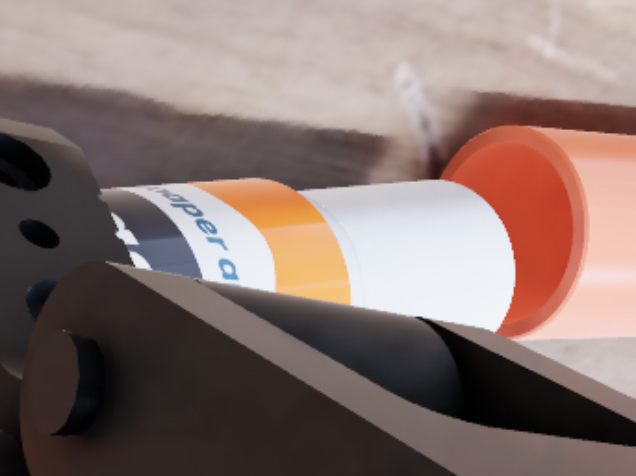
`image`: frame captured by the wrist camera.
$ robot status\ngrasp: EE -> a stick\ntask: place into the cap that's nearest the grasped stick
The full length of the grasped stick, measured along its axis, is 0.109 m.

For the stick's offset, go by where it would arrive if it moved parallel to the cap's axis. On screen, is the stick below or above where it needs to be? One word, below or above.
below

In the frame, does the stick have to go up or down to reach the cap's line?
It has to go up in the frame.

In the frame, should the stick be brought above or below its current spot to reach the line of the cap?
Above

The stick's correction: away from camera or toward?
Toward the camera.

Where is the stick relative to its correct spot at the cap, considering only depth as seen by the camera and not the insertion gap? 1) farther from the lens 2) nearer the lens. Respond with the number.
1

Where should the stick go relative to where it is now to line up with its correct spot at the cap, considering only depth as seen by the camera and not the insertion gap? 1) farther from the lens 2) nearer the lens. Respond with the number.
2

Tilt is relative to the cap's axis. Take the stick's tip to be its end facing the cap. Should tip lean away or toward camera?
toward

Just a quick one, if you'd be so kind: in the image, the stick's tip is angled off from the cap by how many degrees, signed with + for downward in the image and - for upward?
-5.1°

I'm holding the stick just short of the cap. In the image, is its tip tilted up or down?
Up

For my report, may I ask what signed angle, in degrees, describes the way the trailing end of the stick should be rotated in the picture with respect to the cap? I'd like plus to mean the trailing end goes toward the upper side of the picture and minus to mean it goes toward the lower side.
+5.1°
